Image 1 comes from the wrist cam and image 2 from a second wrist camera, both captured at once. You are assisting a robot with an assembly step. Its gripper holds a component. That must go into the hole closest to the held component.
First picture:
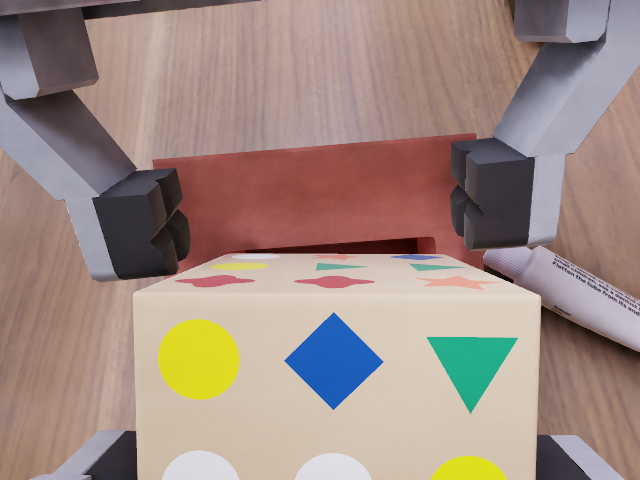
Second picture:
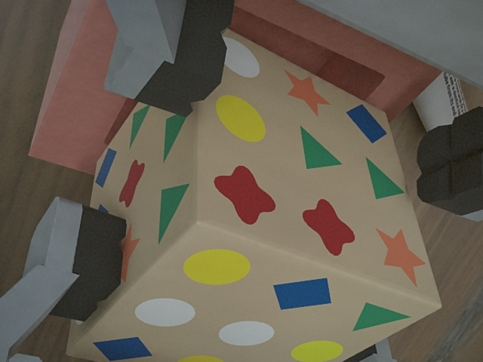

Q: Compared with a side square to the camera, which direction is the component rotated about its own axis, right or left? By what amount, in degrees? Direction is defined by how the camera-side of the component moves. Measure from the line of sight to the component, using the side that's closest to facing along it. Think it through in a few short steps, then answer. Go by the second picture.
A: Across its leading end, its midline runs from (141, 95) to (317, 172)
Square to the camera, that would run from (131, 142) to (341, 131)
So it's rolled about 35° right
Answer: 35° right

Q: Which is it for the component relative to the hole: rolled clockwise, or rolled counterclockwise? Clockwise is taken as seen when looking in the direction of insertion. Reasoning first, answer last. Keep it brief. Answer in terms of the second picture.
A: Across its leading end, its midline runs from (141, 95) to (317, 172)
Matched to the hole, that would run from (137, 101) to (322, 168)
So it's rolled about 4° clockwise
Answer: Clockwise
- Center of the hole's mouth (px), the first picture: (336, 347)
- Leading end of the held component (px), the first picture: (335, 361)
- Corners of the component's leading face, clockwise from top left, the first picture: (226, 252), (446, 253), (442, 468), (228, 464)
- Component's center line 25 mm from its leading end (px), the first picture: (334, 400)
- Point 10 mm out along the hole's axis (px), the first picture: (336, 359)
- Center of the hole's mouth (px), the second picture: (238, 111)
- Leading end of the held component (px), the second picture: (236, 137)
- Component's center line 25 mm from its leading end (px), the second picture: (240, 211)
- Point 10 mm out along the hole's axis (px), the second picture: (239, 137)
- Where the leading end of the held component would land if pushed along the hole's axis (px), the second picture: (235, 112)
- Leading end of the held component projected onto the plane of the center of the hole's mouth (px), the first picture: (335, 350)
